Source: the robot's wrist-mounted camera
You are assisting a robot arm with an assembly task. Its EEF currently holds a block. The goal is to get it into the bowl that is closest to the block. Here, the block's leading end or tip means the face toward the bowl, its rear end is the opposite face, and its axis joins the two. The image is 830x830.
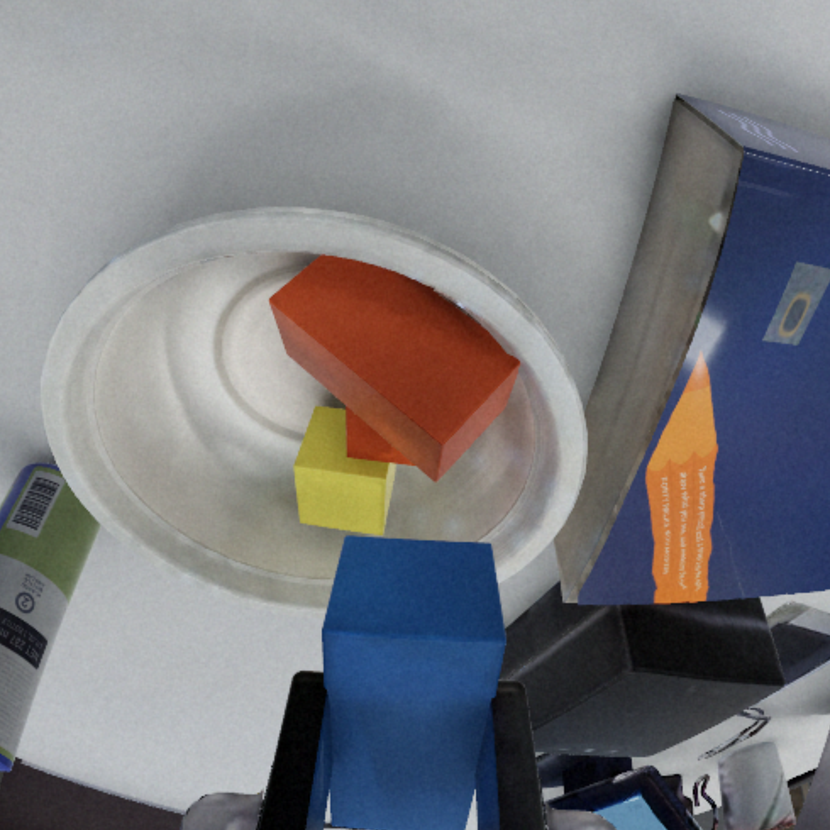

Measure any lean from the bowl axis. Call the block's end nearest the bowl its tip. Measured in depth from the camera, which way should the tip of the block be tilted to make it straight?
Toward the camera

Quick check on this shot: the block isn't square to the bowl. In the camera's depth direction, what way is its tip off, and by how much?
Away from the camera, 22.2°

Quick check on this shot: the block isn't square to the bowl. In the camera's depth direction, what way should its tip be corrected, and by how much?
Toward the camera, 22.2°

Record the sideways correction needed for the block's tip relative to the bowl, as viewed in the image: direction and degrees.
Left, 3.4°

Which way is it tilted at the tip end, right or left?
right

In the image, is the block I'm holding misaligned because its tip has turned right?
Yes

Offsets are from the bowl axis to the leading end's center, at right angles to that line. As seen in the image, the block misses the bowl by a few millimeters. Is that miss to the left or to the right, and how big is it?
To the right, 30.8 mm

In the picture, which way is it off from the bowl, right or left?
right
